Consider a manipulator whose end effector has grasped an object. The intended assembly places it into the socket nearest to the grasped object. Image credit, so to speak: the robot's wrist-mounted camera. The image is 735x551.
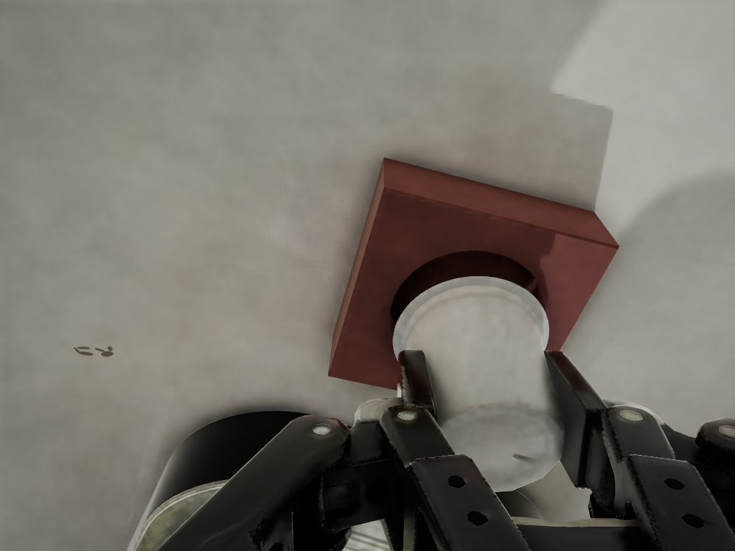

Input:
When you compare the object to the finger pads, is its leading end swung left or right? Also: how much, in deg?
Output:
0°
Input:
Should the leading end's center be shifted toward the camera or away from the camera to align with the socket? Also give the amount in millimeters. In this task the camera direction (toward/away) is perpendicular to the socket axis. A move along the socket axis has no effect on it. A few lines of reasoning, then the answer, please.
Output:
Leading end at x=469, y=337, socket at x=466, y=317
Gap along the axis ≈ 5.6 mm
Pushed straight in, it lands at x=467, y=327
Its miss has a component of 9.7 px away from the camera
Scale that way ≈ 2.37 px/mm
Offset = 9.7 / 2.37 = 4.1 mm
=> Toward, 4.1 mm
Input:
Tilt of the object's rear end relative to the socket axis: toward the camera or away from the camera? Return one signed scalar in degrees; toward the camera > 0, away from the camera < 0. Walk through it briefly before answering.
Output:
If it were straight, the object would be seen about 39° from end-on
It's seen about 41° from end-on
Its rear end leans 41 - 39 = 2° away from the camera, so its leading end points toward the camera
=> -2
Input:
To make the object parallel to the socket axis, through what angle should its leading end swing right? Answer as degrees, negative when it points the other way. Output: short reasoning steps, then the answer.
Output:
Leading end at x=469, y=337
30 mm back along its center line: x=484, y=405
If it were straight, that would be at x=483, y=403
The difference has a component of 0.5 px right
At about 3.56 px/mm, that's 0.5 / 3.56 = 0.1 mm
Its rear end leans asin(0.1 / 30) = 0° that way
=> 0
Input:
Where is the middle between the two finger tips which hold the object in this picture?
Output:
x=477, y=377
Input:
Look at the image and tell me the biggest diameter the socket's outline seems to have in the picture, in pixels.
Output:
156 px
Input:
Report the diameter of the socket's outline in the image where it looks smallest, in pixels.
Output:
123 px
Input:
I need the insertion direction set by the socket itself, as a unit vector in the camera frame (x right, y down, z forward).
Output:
[0.02, -0.53, 0.85]
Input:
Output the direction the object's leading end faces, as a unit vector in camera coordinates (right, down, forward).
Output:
[0.01, -0.56, 0.83]
